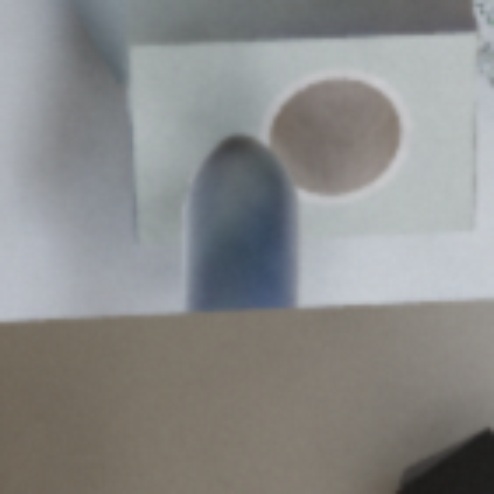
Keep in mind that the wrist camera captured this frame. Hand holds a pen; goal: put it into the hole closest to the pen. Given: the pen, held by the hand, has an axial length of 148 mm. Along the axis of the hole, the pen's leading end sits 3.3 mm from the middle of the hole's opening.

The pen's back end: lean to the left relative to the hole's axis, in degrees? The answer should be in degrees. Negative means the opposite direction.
1
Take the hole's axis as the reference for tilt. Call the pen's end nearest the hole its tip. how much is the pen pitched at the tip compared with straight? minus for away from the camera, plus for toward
-5°
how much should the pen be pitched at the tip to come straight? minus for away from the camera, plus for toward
+5°
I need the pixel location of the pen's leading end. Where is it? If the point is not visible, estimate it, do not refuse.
(240, 158)
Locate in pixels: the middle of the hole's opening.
(335, 137)
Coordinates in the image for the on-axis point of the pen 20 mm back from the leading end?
(241, 247)
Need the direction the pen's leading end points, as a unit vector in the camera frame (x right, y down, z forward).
[-0.04, -0.33, 0.94]
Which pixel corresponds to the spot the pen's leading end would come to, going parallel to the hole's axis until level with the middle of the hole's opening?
(239, 142)
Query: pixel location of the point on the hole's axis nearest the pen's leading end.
(337, 153)
